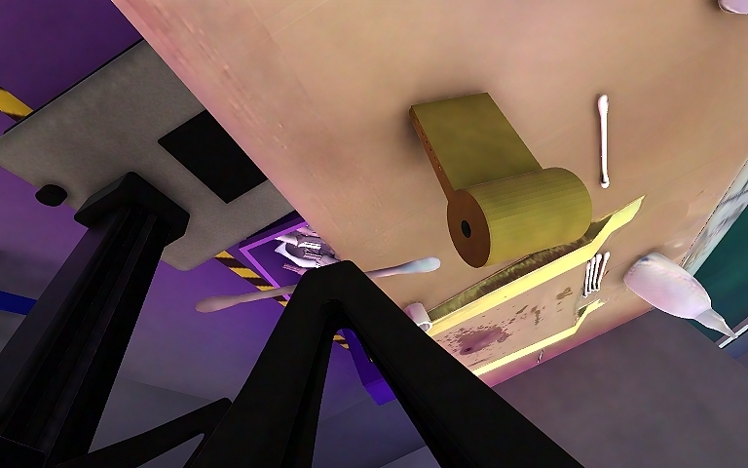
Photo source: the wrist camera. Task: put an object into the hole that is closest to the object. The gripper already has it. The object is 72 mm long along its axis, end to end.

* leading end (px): [440, 261]
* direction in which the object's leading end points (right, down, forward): [0.98, -0.18, -0.01]
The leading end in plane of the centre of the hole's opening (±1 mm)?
no
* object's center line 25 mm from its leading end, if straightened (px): [357, 285]
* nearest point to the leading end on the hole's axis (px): [423, 240]
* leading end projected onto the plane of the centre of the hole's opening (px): [487, 249]
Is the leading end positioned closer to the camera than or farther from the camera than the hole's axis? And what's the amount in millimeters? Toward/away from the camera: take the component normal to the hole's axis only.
9 mm closer
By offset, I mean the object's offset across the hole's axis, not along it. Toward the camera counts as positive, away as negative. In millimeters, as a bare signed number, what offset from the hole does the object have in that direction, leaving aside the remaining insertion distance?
9
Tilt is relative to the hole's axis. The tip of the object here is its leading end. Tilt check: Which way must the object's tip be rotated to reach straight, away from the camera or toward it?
The tip must be rotated 9° away from the camera.
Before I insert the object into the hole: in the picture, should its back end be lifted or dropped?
Dropped
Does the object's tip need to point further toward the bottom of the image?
No
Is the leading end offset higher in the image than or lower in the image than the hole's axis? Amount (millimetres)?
8 mm lower
